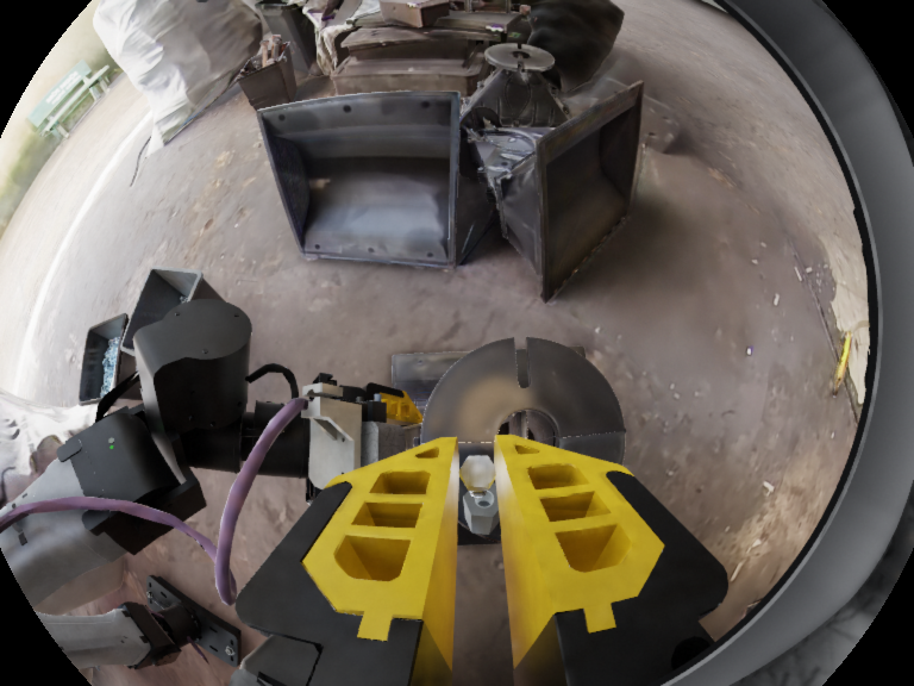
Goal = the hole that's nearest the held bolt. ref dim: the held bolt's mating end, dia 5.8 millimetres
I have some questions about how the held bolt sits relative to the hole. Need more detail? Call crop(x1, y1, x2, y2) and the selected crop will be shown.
crop(410, 440, 530, 560)
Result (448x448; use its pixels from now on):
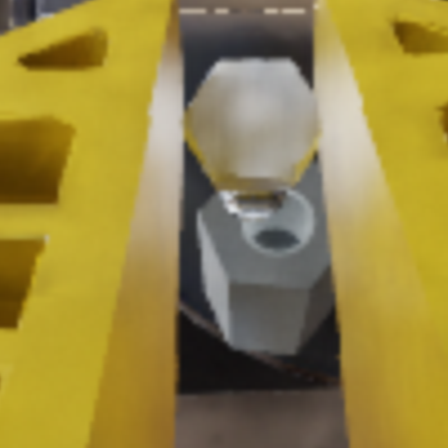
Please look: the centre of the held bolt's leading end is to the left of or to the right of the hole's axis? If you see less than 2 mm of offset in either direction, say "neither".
left
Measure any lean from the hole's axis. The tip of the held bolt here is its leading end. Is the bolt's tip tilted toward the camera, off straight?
No.
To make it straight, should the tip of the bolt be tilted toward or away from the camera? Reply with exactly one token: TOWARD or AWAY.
TOWARD
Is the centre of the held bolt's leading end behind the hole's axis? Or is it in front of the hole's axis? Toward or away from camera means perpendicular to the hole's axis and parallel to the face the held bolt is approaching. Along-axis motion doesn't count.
in front
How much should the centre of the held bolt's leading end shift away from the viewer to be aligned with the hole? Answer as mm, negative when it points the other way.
2
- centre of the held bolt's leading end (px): (253, 193)
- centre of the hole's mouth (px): (278, 221)
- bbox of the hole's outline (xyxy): [245, 192, 310, 251]
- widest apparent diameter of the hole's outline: 64 px
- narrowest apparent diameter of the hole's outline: 59 px
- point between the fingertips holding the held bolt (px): (247, 40)
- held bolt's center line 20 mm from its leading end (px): (254, 132)
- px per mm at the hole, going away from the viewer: 8.7
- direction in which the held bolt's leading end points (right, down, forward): [0.05, 0.63, 0.78]
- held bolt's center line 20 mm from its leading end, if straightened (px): (255, 119)
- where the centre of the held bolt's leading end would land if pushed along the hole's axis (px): (251, 241)
